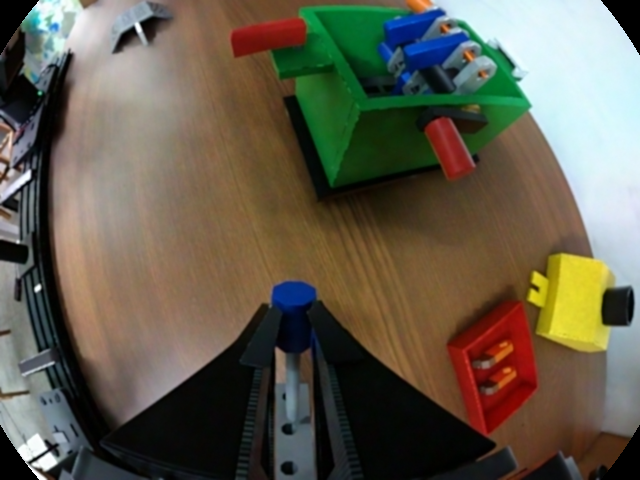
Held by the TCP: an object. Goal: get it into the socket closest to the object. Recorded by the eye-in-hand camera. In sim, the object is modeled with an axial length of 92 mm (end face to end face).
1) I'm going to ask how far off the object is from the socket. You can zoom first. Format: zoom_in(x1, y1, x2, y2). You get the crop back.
zoom_in(250, 360, 350, 460)
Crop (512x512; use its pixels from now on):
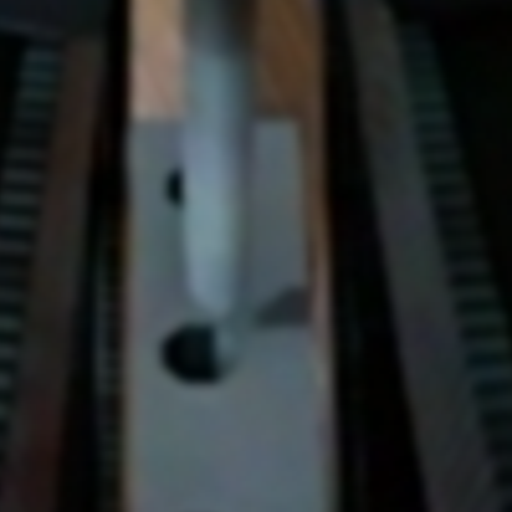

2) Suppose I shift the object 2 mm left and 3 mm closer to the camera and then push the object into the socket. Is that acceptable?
Not yet. Tilt the object's back end 6° farther from the camera, pivoting on its leading end. Then make that move, and guide it straight in.

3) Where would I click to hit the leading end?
(218, 310)

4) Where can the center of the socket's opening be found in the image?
(199, 354)

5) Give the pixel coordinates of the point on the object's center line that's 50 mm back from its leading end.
(219, 44)

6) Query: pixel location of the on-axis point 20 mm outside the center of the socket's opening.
(197, 257)

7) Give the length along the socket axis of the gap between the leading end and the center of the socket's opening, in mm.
5 mm

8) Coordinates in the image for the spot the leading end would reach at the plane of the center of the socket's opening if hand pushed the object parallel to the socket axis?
(219, 331)

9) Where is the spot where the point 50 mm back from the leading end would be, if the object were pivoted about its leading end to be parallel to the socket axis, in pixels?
(219, 5)

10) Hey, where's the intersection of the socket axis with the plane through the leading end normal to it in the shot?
(199, 333)
